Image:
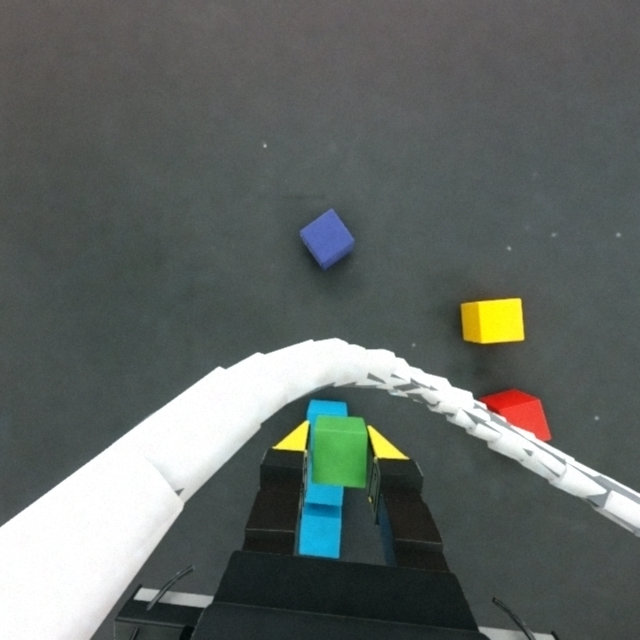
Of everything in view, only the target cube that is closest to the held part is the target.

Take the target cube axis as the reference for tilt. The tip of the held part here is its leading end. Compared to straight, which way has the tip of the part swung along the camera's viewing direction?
Away from the camera
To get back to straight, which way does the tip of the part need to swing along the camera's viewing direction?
Toward the camera
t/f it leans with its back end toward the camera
true
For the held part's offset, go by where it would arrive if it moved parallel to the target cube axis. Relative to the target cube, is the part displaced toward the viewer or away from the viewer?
Toward the viewer
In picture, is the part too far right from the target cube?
Yes
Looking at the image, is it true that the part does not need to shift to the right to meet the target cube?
Yes
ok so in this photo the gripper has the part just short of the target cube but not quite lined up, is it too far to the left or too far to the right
too far to the right
